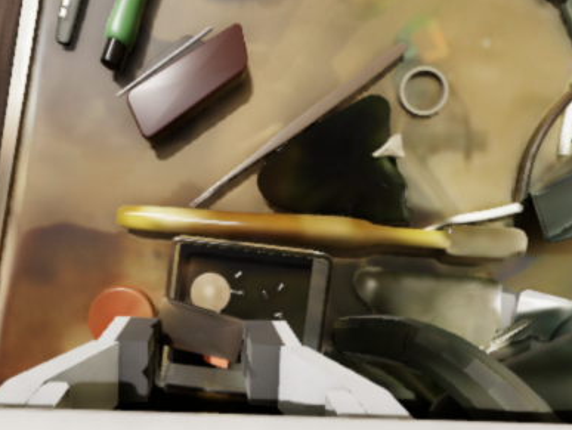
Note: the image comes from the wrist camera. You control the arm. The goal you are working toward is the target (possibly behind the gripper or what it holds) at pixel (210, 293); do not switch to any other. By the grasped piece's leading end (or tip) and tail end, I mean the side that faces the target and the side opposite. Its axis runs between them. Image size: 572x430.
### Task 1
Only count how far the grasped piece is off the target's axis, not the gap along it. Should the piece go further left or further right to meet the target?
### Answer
right
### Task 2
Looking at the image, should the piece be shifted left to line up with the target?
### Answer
No
